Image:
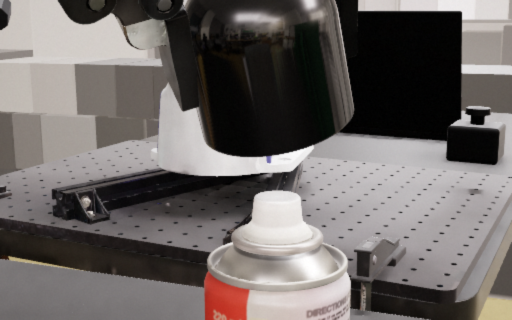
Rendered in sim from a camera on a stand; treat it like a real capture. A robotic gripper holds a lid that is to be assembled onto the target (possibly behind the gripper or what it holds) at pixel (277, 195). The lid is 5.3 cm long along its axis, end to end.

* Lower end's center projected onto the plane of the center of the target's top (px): [278, 195]
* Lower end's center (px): [277, 120]
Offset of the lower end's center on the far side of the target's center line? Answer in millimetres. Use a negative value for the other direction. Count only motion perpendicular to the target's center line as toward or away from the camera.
0
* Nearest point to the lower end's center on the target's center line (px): [276, 120]
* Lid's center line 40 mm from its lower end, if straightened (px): [277, 1]
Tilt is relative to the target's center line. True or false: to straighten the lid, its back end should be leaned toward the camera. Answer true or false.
false
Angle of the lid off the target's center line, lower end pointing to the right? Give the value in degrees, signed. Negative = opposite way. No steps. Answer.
11
